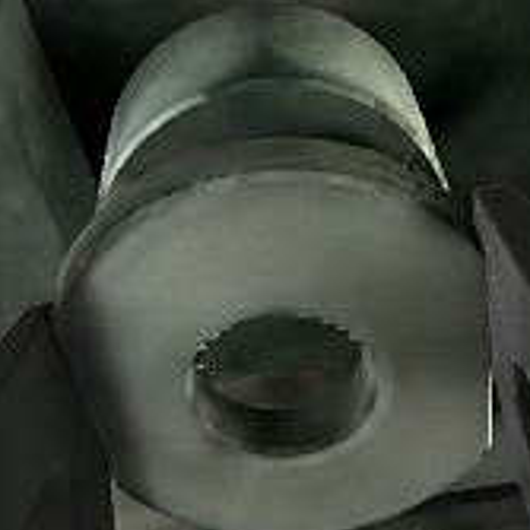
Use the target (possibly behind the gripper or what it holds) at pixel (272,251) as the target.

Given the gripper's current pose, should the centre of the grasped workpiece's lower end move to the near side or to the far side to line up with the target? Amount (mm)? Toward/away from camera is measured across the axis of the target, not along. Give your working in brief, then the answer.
Leading end at (278, 344), target at (272, 251)
Gap along the axis ≈ 13.5 mm
Pushed straight on, it lands at (271, 265)
Its miss has a component of 14.1 px to the far side
Scale that way ≈ 7.16 px/mm
Offset = 14.1 / 7.16 = 2.0 mm
So: 2.0 mm to the near side
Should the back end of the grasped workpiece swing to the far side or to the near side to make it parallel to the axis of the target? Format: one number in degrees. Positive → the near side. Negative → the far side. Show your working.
Leading end at (278, 344)
10 mm back along its center line: (281, 411)
If it were straight, that would be at (284, 415)
The difference has a component of 3.3 px to the near side
At about 7.37 px/mm, that's 3.3 / 7.37 = 0.4 mm
Its back end leans asin(0.4 / 10) = 2° that way, so its leading end points to the far side
So: -2
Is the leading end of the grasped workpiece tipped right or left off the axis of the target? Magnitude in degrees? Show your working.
Leading end at (278, 344)
10 mm back along its center line: (281, 411)
If it were straight, that would be at (284, 415)
The difference has a component of 2.7 px left
At about 10.7 px/mm, that's 2.7 / 10.7 = 0.3 mm
Its back end leans asin(0.3 / 10) = 2° that way, so its leading end points right
So: 2 degrees right
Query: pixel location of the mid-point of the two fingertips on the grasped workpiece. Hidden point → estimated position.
(266, 294)
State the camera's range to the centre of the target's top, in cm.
9.7 cm
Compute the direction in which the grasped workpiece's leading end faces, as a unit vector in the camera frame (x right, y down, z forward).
[0.02, -0.64, 0.77]
